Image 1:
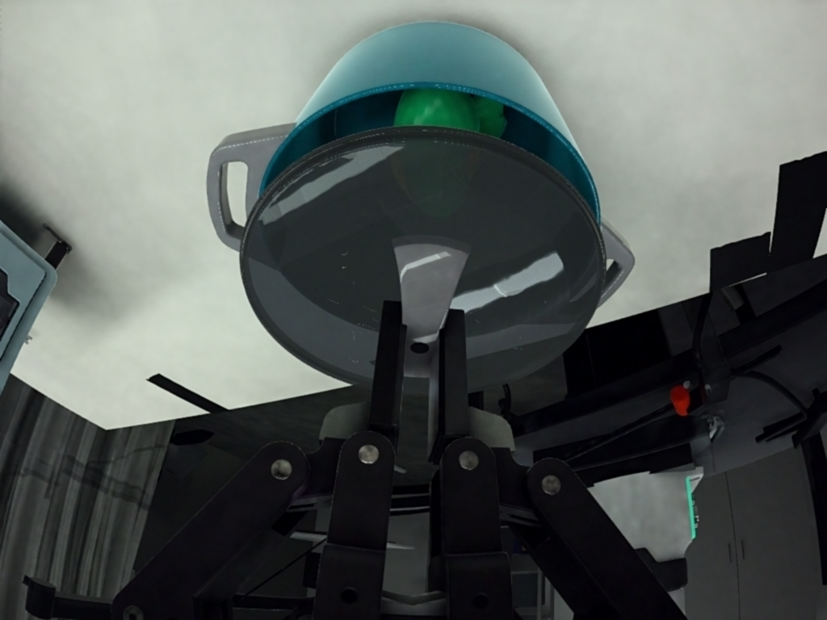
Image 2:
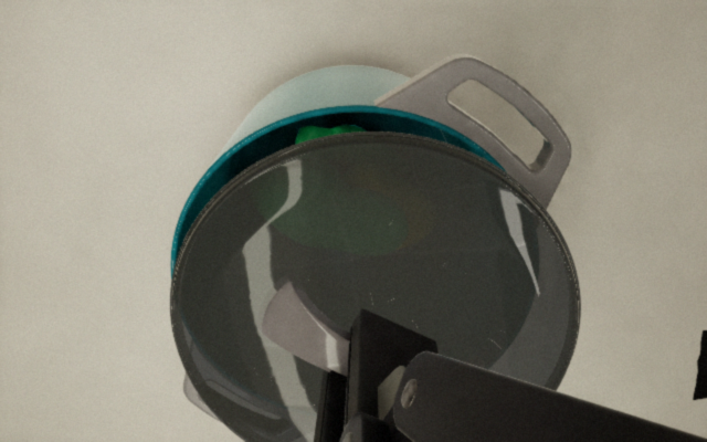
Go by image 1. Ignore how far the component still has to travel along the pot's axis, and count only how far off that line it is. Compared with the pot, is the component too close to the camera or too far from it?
Too far

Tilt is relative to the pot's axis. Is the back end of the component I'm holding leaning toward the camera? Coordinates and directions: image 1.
Yes.

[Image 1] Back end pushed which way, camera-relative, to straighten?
Away from the camera.
